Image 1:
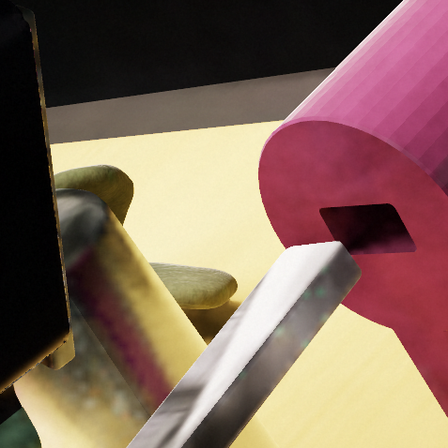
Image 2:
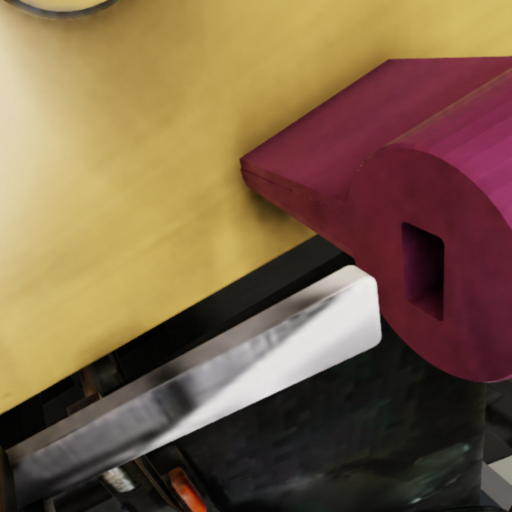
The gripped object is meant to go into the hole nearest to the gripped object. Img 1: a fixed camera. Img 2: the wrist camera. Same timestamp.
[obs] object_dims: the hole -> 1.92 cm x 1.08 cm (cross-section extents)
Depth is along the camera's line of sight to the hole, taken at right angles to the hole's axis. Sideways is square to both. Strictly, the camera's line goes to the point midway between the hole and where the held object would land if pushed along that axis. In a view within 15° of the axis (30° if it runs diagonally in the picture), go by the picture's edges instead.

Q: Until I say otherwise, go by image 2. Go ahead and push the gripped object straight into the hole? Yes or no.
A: No. Tilt the gripped object's tail end 3° nearer to the camera, pivoting on its leading end. Roll it 5° clockwise, as seen from its tail end. Move the gripped object 2.1 mm further from the camera. Then push it straight in.
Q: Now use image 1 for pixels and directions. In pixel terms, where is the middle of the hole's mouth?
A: [367, 229]
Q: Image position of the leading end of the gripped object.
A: [326, 256]
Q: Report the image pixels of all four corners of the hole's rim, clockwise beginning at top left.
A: [316, 208], [392, 203], [419, 251], [343, 255]
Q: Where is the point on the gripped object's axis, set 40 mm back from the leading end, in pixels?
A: [205, 410]
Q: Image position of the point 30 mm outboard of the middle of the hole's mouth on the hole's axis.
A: [272, 333]
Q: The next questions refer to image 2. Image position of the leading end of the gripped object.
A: [372, 300]
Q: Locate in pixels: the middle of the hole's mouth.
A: [422, 272]
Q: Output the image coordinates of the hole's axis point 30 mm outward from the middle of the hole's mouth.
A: [269, 352]
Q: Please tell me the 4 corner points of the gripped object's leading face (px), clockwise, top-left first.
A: [354, 259], [377, 274], [389, 339], [367, 322]
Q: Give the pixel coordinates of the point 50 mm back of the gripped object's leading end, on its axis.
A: [141, 415]
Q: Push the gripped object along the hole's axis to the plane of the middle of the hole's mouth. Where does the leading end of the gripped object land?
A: [428, 270]
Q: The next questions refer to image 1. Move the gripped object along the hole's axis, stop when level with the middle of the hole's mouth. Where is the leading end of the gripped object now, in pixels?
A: [358, 222]
